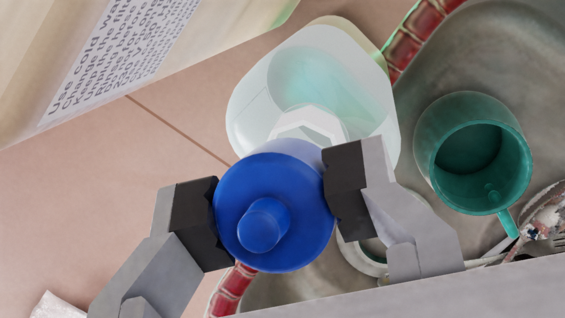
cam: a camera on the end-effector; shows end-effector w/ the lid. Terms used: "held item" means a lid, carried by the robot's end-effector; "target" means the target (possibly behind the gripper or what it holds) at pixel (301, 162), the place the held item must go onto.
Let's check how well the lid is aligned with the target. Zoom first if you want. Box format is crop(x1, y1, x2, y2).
crop(150, 40, 370, 260)
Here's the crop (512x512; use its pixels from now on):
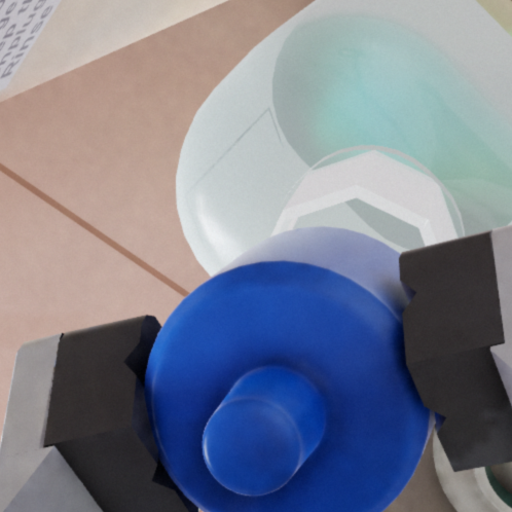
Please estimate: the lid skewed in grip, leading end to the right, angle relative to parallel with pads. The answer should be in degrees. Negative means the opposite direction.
1
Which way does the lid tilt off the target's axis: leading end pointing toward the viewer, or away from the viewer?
away
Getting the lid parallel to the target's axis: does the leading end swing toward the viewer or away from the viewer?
toward
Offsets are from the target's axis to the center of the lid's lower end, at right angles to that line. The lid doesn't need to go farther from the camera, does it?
No, it doesn't.
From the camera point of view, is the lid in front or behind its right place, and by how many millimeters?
Behind, 6.4 mm
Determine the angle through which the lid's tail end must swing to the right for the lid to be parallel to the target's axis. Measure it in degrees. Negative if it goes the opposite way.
5
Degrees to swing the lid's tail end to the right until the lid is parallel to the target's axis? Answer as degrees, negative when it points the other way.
5
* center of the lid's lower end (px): x=325, y=350
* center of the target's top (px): x=352, y=284
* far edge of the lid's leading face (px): x=282, y=462
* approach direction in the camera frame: [0.13, -0.27, 0.95]
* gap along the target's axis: 6.6 mm
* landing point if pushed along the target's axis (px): x=332, y=333
